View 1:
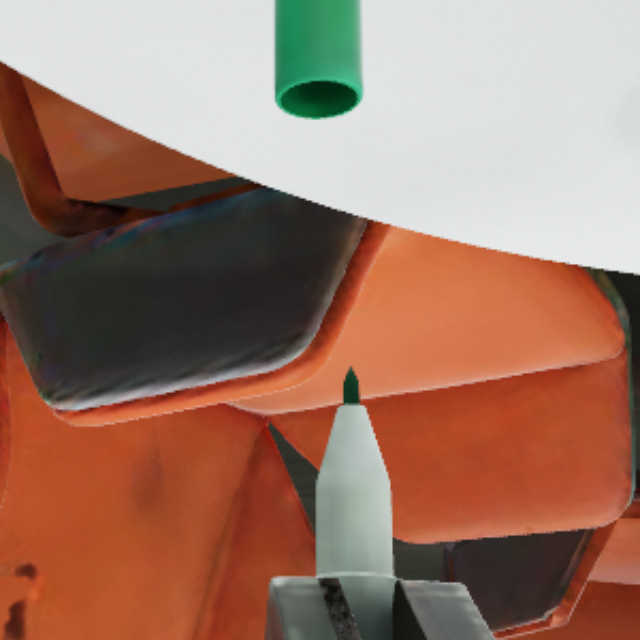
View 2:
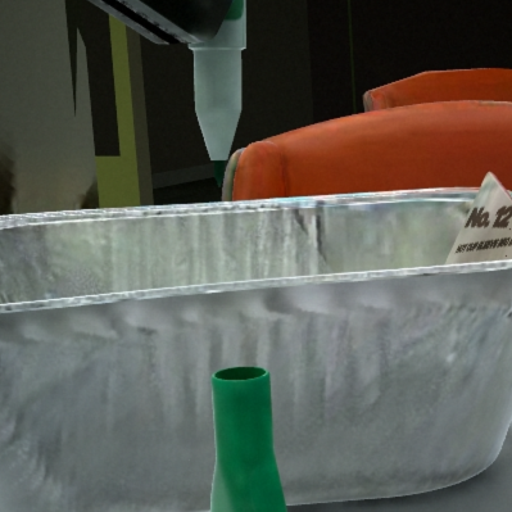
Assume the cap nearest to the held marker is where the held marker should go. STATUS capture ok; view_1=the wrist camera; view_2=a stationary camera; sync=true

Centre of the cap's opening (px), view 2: [240, 373]
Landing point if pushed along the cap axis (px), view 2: [231, 370]
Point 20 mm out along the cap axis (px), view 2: [233, 265]
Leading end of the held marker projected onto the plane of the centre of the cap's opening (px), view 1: [346, 99]
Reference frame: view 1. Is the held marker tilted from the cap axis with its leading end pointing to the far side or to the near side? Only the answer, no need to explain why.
Near side
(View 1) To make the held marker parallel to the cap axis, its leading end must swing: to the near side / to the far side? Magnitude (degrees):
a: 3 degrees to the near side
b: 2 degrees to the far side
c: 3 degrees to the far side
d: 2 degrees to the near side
c
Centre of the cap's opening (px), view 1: [318, 99]
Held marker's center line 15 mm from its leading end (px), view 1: [353, 493]
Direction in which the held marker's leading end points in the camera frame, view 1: [0.02, -0.97, 0.24]
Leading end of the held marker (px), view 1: [350, 364]
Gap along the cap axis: 3.39 cm
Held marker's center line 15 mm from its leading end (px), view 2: [218, 104]
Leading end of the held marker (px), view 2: [219, 187]
